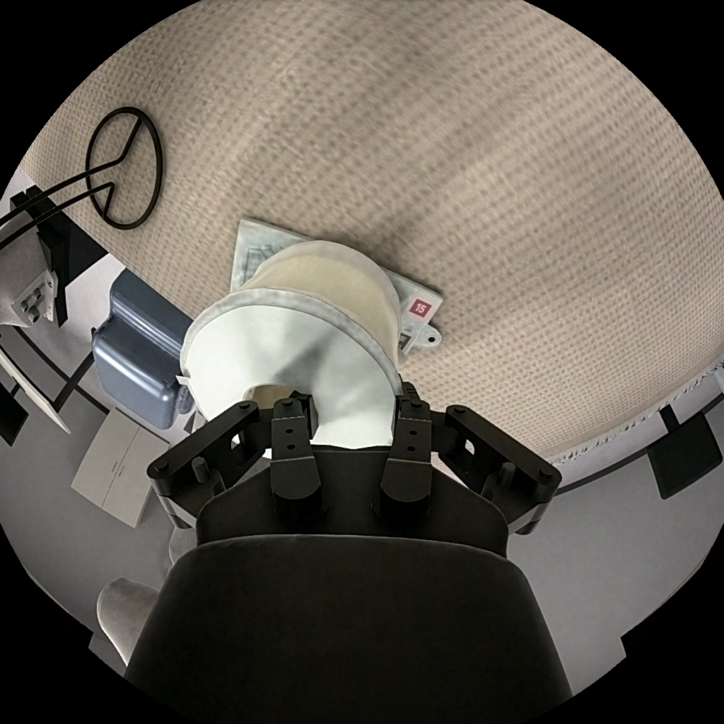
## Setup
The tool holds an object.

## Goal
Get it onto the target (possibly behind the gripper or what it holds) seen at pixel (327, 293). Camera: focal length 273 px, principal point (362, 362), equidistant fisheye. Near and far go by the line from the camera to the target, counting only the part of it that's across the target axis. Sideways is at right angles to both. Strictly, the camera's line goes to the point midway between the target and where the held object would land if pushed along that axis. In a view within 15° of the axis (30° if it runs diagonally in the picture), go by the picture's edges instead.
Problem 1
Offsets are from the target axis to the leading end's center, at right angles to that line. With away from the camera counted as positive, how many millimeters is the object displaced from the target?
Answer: 15.7 mm

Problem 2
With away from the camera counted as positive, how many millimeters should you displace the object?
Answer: -15.7 mm

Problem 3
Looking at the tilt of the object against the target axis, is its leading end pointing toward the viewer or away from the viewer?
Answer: away

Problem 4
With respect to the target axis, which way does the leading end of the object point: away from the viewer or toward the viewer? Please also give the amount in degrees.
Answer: away, 7 degrees
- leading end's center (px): (316, 318)
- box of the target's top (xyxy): [229, 218, 446, 360]
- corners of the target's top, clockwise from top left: (238, 218), (446, 299), (402, 360), (229, 296)
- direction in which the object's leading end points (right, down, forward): [0.11, -0.61, 0.79]
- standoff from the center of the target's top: 16.4 mm
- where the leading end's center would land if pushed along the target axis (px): (321, 307)
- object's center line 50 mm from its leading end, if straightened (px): (299, 362)
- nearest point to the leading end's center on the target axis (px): (323, 304)
